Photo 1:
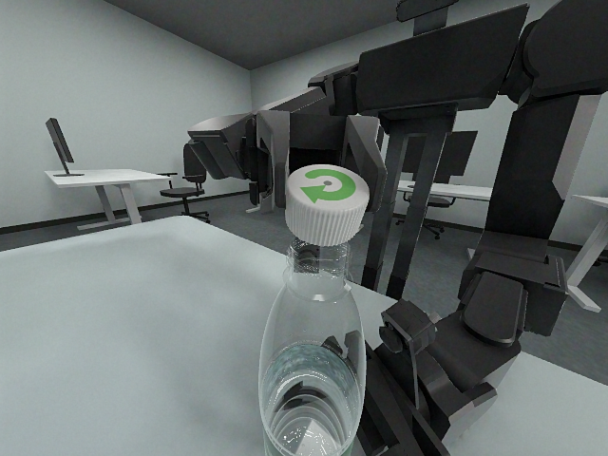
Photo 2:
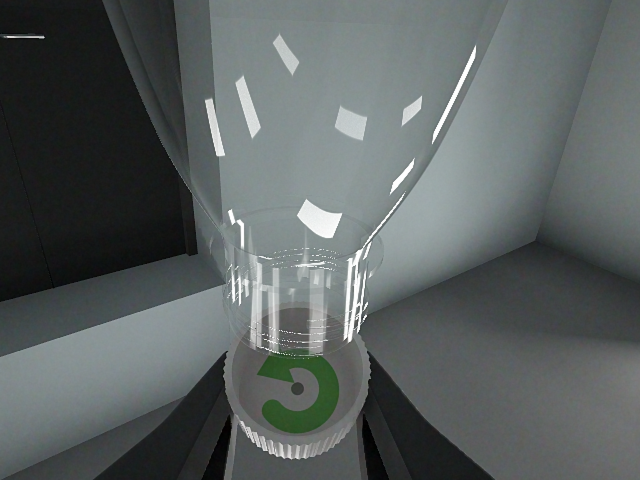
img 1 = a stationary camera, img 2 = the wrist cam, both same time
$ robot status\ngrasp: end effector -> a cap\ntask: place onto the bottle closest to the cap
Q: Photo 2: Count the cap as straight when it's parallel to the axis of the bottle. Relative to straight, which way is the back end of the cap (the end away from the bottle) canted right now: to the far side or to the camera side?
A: Far side

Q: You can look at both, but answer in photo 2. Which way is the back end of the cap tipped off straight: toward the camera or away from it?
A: The back end is tipped away from the camera.

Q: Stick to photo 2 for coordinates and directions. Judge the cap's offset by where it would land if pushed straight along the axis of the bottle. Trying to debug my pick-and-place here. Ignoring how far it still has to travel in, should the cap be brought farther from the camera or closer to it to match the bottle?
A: Farther

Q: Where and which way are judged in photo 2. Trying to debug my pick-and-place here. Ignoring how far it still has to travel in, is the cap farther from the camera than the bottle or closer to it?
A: Closer

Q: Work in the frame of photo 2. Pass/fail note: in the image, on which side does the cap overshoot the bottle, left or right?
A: Right

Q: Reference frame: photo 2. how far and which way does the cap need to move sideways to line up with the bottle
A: 0.7 mm left

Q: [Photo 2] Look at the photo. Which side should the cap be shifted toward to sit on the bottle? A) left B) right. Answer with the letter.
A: A
